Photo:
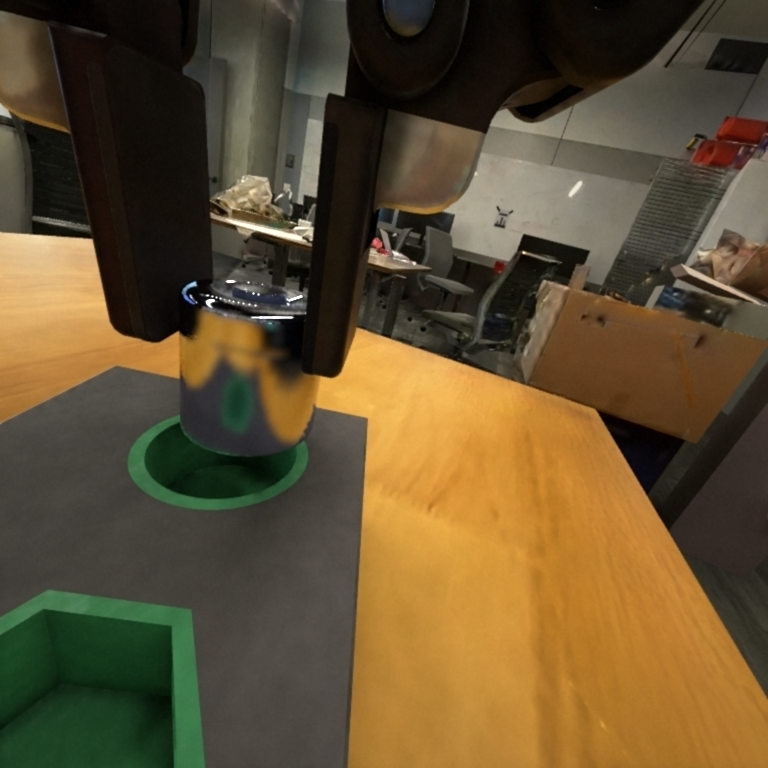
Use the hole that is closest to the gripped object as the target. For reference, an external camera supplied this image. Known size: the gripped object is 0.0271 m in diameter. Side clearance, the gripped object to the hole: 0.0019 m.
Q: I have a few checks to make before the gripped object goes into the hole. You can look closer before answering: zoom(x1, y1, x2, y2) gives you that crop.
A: zoom(100, 220, 400, 520)
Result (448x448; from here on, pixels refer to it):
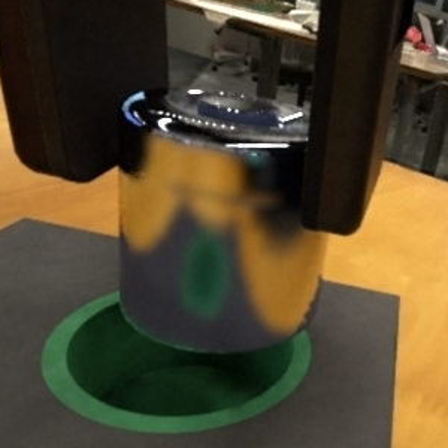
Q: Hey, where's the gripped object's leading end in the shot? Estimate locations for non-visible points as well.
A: [225, 299]
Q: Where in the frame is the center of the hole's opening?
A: [190, 342]
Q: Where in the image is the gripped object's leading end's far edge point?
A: [227, 257]
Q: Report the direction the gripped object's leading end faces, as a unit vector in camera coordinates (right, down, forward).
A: [-0.22, 0.90, 0.38]
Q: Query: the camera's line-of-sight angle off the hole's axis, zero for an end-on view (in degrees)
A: 53°
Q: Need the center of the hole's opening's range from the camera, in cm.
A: 8.7 cm
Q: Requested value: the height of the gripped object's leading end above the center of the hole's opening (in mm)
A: 8.1 mm
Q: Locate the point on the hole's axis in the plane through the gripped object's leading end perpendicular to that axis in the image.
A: [193, 297]
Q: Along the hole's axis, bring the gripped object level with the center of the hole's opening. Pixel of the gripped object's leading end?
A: [220, 343]
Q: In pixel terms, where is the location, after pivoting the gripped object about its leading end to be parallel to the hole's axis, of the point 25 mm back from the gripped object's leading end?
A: [242, 135]
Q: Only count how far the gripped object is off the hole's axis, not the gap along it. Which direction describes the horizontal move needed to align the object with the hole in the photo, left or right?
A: Left
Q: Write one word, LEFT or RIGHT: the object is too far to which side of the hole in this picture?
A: RIGHT
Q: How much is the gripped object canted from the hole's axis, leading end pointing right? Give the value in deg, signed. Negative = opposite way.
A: +1
